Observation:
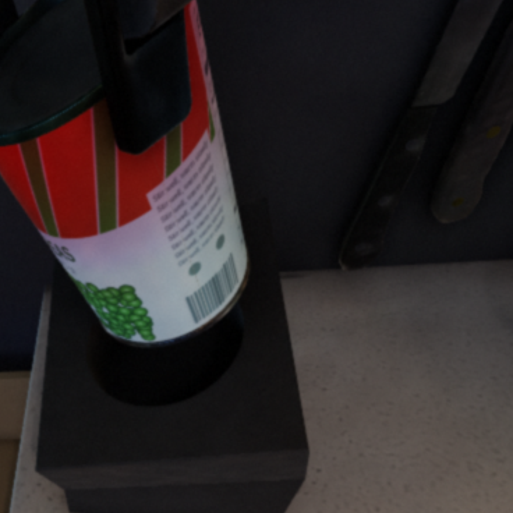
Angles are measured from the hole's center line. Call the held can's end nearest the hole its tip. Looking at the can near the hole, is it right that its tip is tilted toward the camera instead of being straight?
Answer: Yes
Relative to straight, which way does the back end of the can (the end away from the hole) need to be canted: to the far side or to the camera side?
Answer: Camera side
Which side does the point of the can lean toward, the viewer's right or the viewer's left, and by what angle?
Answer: The viewer's right, 4°
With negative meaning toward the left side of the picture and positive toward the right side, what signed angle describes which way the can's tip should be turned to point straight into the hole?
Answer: -4°
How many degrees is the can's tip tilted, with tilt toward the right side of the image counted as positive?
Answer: 4°
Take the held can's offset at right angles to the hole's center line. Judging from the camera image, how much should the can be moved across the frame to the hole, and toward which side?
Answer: 12.3 mm toward the left
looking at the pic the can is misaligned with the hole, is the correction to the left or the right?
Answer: to the left
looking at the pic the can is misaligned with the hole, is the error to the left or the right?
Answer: to the right
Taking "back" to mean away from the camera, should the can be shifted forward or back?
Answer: forward
